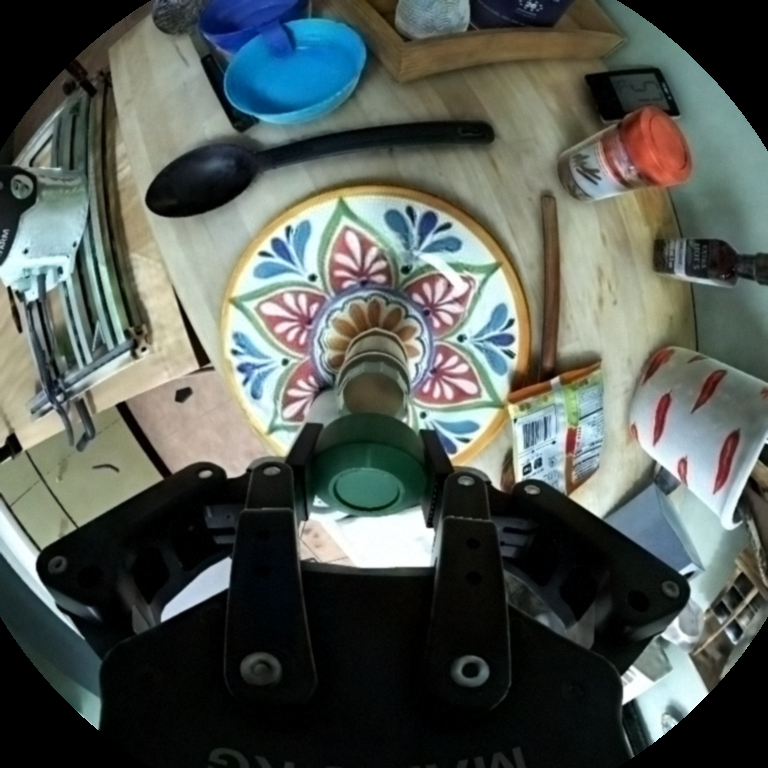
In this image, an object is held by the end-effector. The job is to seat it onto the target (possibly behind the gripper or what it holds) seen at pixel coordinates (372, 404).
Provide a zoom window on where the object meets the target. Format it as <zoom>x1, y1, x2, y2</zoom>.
<zoom>250, 290, 460, 500</zoom>
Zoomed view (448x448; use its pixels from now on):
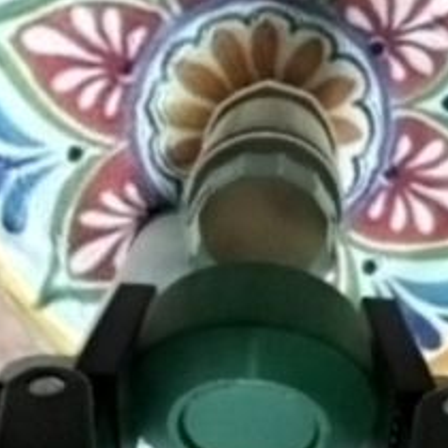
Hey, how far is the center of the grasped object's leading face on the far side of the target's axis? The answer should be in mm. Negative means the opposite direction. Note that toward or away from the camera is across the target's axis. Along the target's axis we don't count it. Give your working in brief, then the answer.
Leading end at (254, 349), target at (261, 243)
Gap along the axis ≈ 35.5 mm
Pushed straight on, it lands at (260, 265)
Its miss has a component of 21.9 px further from the camera
Scale that way ≈ 4.1 px/mm
Offset = 21.9 / 4.1 = 5.3 mm
So: +5.3
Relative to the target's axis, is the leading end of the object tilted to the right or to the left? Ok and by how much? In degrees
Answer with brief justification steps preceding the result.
Leading end at (254, 349)
10 mm back along its center line: (251, 392)
If it were straight, that would be at (252, 382)
The difference has a component of 0.1 px to the left
At about 6.12 px/mm, that's 0.1 / 6.12 = 0.0 mm
Its rear end leans asin(0.0 / 10) = 0° that way
So: 0 degrees
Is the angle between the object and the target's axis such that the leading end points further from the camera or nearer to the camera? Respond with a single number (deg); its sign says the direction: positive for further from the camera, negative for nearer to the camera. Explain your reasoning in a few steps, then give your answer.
If it were straight, the object would be seen about 32° from end-on
It's seen about 45° from end-on
Its rear end leans 45 - 32 = 13° further from the camera, so its leading end points nearer to the camera
So: -13
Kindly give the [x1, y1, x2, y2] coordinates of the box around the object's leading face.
[142, 260, 368, 420]
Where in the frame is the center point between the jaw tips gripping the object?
(253, 334)
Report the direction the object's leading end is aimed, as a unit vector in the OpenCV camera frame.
[0.02, -0.53, 0.85]
